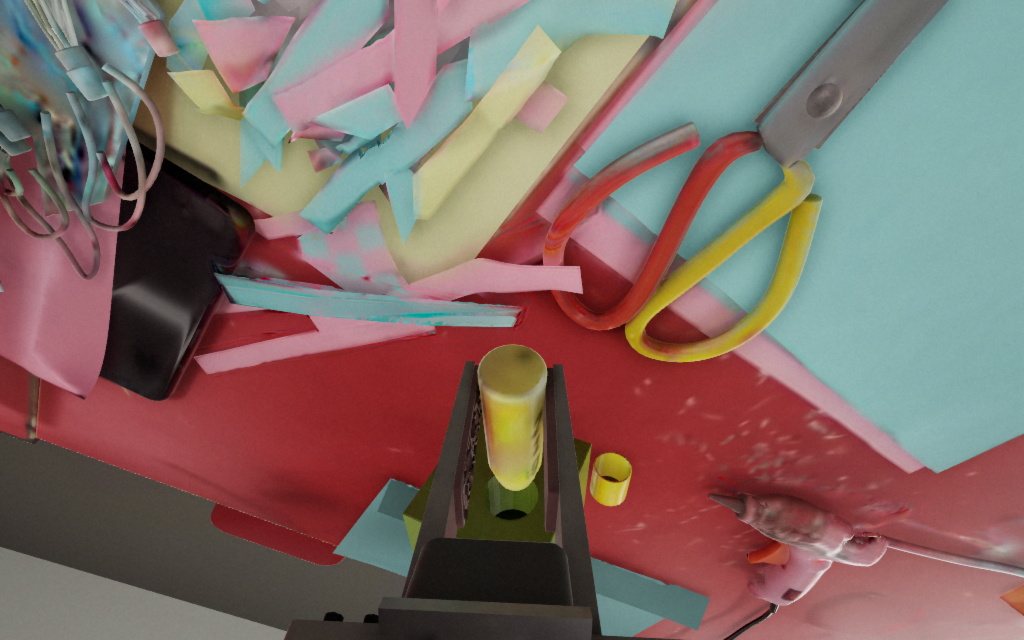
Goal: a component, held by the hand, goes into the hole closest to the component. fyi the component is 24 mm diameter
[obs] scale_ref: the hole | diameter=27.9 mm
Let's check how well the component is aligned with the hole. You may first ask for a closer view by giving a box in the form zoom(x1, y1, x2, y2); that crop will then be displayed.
zoom(340, 260, 670, 590)
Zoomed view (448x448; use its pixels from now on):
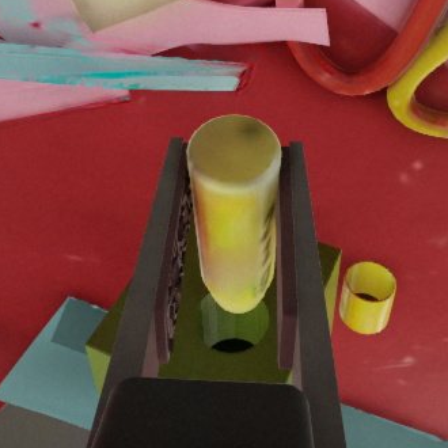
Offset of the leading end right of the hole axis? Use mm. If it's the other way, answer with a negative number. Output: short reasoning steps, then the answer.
Leading end at (238, 289), hole at (231, 317)
Gap along the axis ≈ 23.7 mm
Pushed straight in, it lands at (239, 328)
Its miss has a component of 7.3 px right
Scale that way ≈ 2.68 px/mm
Offset = 7.3 / 2.68 = 2.7 mm
So: 2.7
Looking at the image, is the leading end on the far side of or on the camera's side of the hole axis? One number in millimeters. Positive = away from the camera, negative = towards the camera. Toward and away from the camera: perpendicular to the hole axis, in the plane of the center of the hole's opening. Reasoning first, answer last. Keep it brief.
Leading end at (238, 289), hole at (231, 317)
Gap along the axis ≈ 23.7 mm
Pushed straight in, it lands at (239, 328)
Its miss has a component of 10.8 px towards the camera
Scale that way ≈ 2.4 px/mm
Offset = 10.8 / 2.4 = 4.5 mm
So: -4.5
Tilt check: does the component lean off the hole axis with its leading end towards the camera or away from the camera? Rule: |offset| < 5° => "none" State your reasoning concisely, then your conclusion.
If it were straight, the component would be seen about 36° from end-on
It's seen about 24° from end-on
Its back end leans 36 - 24 = 12° towards the camera, so its leading end points away from the camera
So: Away
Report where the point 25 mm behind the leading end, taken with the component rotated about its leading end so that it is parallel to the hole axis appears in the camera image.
(237, 241)
